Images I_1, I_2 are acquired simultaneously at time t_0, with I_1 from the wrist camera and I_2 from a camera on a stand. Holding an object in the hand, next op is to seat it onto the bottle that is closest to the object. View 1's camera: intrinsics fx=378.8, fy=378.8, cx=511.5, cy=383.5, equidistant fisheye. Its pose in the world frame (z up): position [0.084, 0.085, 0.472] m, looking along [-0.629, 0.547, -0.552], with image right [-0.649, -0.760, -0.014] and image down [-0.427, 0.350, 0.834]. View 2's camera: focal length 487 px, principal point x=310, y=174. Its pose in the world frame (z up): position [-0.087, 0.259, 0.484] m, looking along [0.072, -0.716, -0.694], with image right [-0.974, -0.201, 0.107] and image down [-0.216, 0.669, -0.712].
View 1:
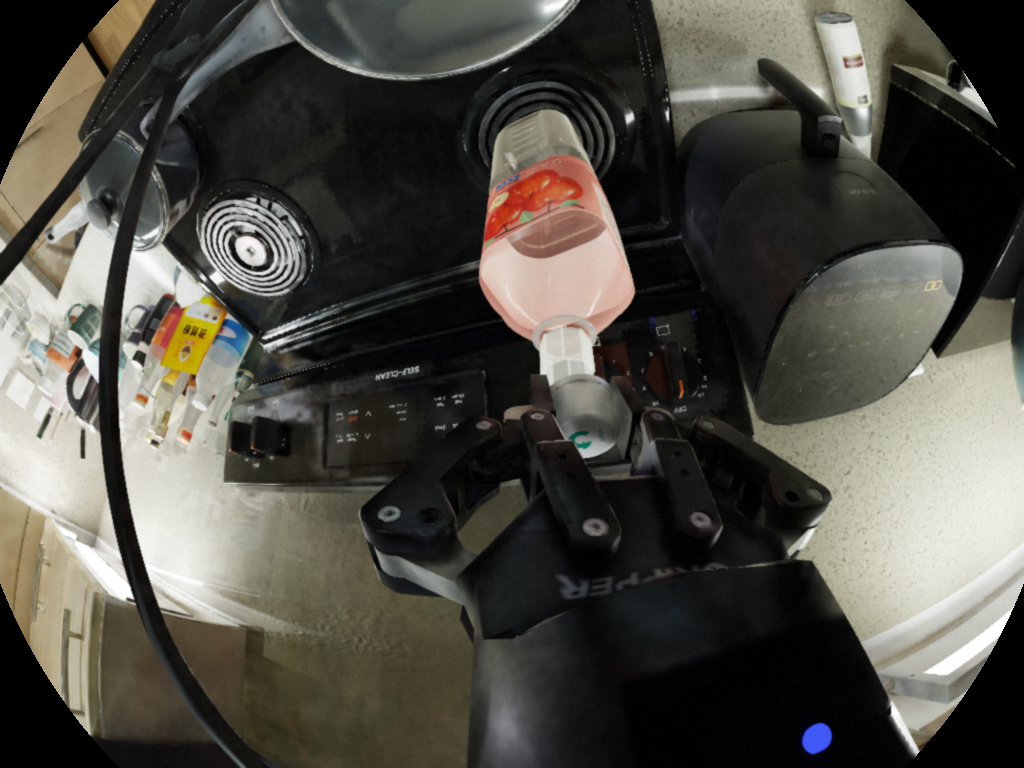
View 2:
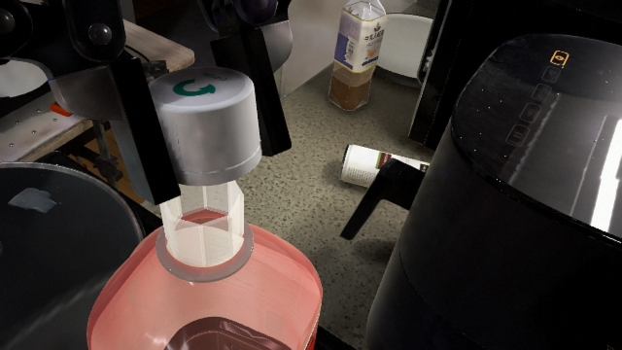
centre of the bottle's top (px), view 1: x=567, y=374
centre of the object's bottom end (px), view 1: x=578, y=398
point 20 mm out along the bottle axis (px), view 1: x=570, y=411
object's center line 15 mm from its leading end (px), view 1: x=582, y=423
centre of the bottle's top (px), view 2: x=201, y=195
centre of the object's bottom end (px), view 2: x=209, y=156
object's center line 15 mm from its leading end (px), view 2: x=202, y=111
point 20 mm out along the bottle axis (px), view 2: x=197, y=148
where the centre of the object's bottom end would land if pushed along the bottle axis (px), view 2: x=211, y=188
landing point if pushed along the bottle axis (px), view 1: x=576, y=373
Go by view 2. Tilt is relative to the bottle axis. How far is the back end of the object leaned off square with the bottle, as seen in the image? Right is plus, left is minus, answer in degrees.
-5°
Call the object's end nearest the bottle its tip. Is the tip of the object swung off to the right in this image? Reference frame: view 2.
Yes.
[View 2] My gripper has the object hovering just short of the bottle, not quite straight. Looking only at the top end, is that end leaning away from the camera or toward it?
Away from the camera.
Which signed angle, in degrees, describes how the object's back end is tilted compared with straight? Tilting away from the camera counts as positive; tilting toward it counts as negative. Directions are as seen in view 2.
+11°
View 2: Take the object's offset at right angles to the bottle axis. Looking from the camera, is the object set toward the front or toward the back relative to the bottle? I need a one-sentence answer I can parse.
It is set toward the back.
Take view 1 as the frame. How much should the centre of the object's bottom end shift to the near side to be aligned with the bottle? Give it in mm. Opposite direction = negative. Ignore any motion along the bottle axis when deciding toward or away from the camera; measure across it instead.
0
